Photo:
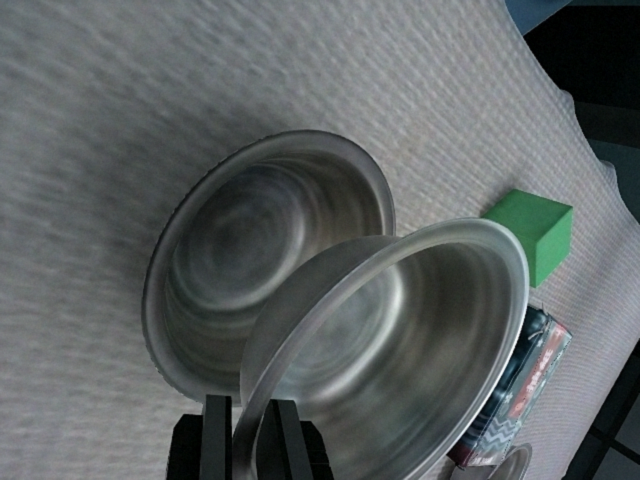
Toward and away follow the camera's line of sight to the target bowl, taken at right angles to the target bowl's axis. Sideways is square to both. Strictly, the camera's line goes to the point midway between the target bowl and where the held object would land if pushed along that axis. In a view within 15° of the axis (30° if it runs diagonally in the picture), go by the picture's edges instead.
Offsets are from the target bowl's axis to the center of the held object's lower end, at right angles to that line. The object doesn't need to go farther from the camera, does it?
No, it doesn't.
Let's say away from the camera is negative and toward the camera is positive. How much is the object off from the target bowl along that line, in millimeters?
-5 mm
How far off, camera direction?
5 mm too far from the camera.
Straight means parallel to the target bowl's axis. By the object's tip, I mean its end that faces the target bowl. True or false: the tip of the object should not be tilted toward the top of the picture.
True
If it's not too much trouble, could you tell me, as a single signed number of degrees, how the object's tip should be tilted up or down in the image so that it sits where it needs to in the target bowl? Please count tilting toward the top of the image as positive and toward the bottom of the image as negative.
-5°
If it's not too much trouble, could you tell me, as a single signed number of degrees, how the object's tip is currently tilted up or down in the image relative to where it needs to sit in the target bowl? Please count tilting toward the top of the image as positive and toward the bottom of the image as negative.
+5°
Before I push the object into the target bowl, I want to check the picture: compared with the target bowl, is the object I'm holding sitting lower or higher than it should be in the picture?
lower
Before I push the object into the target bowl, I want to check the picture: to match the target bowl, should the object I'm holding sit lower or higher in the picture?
higher
